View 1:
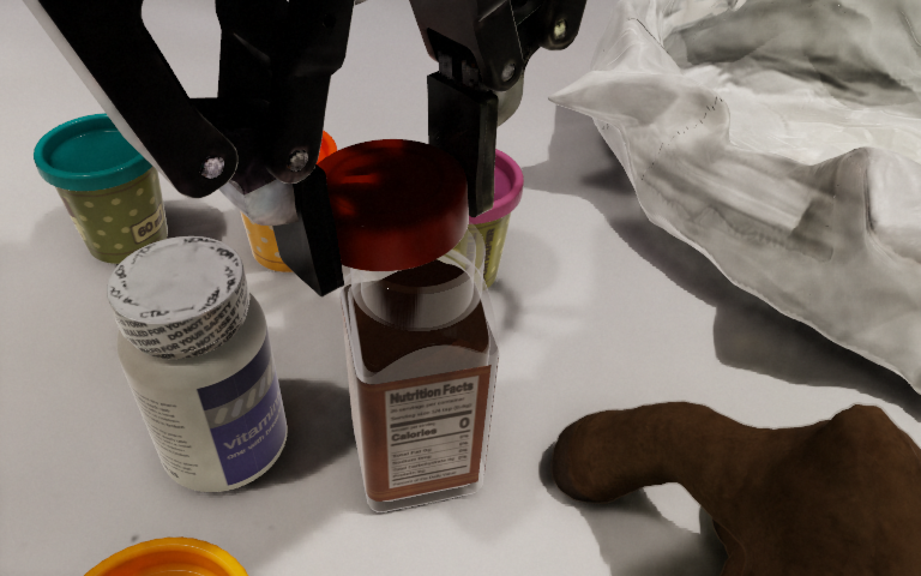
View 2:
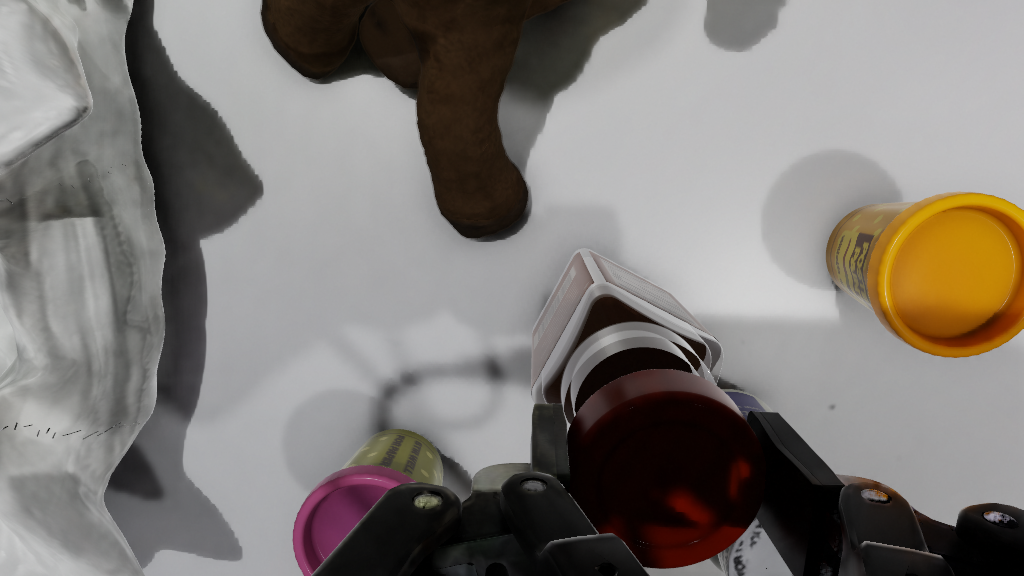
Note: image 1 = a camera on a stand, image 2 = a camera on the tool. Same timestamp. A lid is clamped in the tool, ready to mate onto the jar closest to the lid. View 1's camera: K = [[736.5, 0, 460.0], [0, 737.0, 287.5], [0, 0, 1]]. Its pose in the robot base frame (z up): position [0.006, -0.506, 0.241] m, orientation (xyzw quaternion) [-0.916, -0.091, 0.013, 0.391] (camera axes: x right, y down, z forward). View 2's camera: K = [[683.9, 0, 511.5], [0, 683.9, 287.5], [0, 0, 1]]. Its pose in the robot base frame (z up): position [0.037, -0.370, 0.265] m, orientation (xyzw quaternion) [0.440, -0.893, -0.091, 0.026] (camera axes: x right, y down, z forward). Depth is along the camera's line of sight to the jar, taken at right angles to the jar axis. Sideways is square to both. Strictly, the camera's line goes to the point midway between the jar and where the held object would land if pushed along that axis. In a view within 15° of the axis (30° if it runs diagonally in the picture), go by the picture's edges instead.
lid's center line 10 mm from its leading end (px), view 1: (386, 191)
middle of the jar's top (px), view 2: (641, 412)
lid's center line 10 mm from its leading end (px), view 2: (664, 476)
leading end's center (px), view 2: (655, 454)
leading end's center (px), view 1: (389, 221)

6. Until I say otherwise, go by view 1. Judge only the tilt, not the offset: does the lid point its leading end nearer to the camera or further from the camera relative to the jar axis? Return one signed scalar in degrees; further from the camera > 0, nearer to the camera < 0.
-3

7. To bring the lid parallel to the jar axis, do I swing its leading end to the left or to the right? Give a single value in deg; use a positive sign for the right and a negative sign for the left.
-4

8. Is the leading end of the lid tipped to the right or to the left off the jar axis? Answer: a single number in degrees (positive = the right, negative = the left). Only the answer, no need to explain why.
+4
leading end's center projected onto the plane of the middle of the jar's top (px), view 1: (389, 233)
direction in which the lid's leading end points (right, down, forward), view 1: [0.02, 0.75, 0.66]

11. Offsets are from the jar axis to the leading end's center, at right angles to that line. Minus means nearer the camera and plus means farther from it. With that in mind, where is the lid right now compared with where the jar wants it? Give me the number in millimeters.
+5 mm

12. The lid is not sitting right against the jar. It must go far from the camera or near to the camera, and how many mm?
Near to the camera, by 5 mm.
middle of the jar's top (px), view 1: (417, 245)
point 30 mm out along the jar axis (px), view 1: (418, 154)

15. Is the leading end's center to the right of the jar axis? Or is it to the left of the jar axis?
left

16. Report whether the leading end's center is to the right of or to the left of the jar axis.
left
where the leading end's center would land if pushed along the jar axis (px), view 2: (652, 446)
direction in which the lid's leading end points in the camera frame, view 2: [0.01, -0.26, 0.96]

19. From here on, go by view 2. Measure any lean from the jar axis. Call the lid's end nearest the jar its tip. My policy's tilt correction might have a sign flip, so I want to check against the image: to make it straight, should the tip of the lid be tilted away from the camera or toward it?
The tip should be tilted away from the camera.

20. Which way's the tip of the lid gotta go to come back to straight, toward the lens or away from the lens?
Away
